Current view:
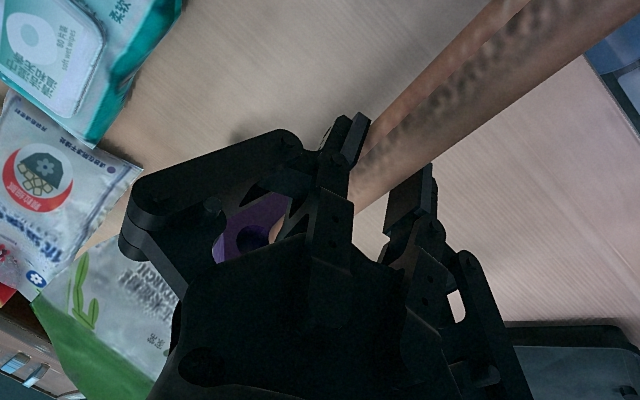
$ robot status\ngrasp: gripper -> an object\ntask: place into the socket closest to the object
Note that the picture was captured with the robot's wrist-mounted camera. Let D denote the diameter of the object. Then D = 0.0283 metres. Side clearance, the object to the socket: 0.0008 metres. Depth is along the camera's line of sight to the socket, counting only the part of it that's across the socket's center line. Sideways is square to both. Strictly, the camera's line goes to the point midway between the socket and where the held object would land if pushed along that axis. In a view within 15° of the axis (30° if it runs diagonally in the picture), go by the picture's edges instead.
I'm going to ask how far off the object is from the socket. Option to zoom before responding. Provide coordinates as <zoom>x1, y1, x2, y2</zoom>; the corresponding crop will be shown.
<zoom>180, 140, 330, 290</zoom>
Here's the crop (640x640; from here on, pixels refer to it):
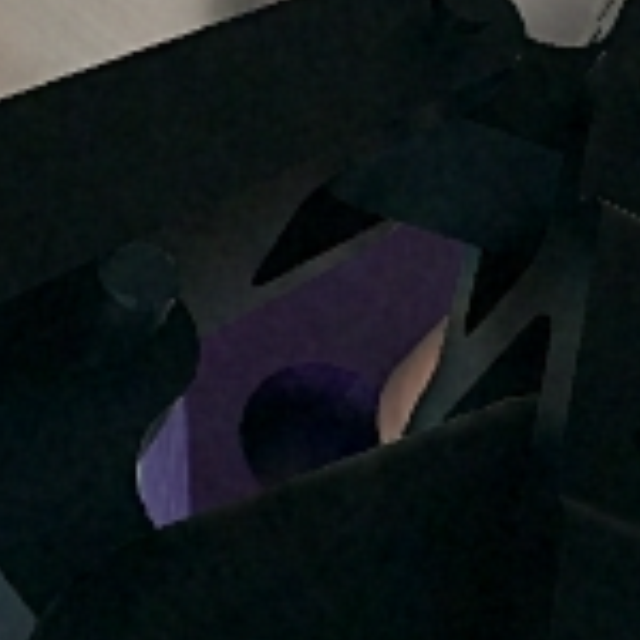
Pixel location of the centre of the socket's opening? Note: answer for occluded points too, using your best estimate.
[328, 440]
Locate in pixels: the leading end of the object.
[455, 427]
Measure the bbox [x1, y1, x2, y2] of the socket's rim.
[240, 363, 412, 522]
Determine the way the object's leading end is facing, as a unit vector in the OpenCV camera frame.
[-0.43, 0.39, 0.81]
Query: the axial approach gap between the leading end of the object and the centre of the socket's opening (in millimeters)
7.9 mm
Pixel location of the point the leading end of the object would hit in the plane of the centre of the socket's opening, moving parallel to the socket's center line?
[437, 448]
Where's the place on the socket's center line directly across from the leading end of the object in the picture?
[343, 418]
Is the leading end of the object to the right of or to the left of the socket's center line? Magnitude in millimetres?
Right, 15.6 mm
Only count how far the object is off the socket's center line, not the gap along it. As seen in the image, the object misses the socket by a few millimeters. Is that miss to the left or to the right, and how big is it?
To the right, 15.6 mm
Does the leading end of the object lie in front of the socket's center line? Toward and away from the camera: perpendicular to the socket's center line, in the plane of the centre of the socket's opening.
No
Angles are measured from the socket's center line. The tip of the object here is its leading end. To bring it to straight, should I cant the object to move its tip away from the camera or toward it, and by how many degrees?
Tip toward the camera, 9°
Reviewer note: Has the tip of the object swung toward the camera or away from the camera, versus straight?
The tip has swung 9° away from the camera.
